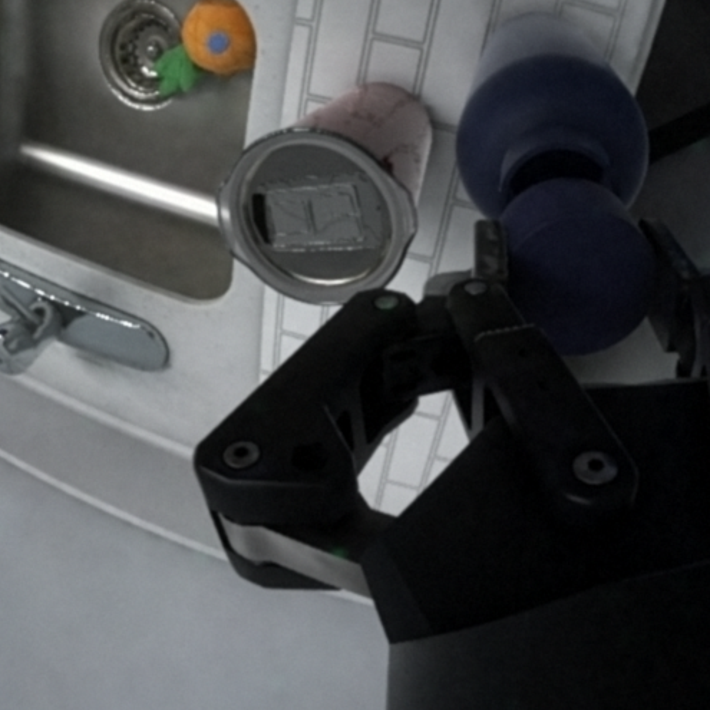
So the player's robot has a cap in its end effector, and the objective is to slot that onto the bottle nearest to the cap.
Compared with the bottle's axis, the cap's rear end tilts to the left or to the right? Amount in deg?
right, 5.5°
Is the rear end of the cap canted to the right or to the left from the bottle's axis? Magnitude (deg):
right, 5.5°
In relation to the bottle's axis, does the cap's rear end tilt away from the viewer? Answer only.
no
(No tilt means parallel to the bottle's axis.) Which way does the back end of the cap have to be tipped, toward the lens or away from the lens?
Away from the lens
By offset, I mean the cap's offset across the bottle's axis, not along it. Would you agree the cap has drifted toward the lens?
No
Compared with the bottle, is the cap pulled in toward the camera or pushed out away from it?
Pushed out
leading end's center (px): [563, 245]
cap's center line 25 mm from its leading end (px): [578, 285]
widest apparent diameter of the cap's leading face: 144 px
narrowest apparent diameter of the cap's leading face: 129 px
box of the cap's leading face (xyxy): [491, 176, 633, 307]
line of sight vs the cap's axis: 26.3°
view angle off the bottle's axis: 23.4°
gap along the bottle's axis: 0.90 cm
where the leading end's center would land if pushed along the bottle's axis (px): [561, 231]
